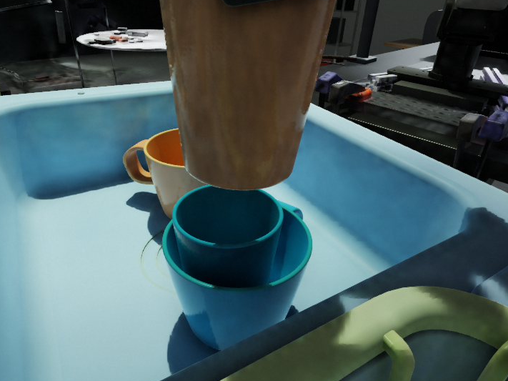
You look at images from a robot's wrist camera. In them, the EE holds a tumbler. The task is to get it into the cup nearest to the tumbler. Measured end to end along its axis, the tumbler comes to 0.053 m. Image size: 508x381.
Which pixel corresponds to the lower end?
[238, 165]

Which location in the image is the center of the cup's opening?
[228, 210]

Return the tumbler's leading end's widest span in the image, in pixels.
109

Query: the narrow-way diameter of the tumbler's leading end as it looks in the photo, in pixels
47

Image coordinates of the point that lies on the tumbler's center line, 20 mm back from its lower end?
[242, 94]

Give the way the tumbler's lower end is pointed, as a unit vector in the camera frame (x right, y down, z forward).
[-0.08, 0.88, 0.47]

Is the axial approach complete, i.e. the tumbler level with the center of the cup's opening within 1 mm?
No

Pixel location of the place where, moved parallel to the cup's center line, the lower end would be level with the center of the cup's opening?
[236, 245]

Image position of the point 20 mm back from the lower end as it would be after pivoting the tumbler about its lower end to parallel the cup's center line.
[240, 95]

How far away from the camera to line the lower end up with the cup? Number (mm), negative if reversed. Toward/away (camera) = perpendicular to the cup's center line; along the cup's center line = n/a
19.9
